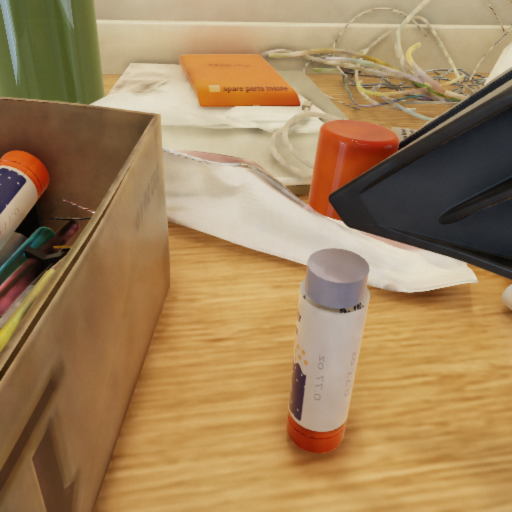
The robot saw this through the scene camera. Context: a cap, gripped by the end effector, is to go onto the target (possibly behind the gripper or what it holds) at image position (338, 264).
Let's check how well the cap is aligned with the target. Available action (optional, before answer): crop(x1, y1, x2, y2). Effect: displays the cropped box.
crop(210, 90, 440, 320)
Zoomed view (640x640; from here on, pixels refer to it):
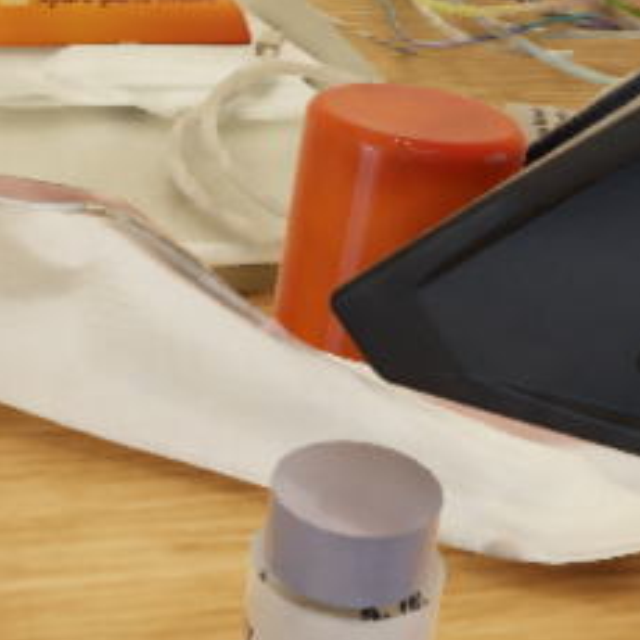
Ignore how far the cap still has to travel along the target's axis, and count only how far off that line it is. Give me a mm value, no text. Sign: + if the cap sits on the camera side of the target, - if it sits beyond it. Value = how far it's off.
-10.9
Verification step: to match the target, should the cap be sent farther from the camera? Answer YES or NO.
NO
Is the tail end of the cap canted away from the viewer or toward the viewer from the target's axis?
away
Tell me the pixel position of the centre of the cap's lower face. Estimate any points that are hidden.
(378, 323)
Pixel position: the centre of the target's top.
(357, 486)
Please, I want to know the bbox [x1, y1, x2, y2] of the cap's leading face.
[274, 282, 485, 370]
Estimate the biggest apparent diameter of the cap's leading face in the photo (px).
214
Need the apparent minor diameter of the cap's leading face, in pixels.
82
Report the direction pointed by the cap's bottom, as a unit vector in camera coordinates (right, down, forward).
[-0.10, 0.87, 0.48]
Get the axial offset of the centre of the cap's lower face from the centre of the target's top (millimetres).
17.6
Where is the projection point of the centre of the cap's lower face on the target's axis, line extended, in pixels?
(375, 365)
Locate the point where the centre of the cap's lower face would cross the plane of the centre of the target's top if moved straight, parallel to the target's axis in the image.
(360, 441)
